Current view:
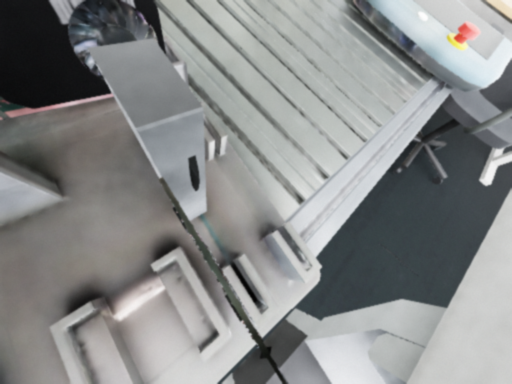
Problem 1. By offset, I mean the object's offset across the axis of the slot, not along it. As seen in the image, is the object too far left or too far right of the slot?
Too far left
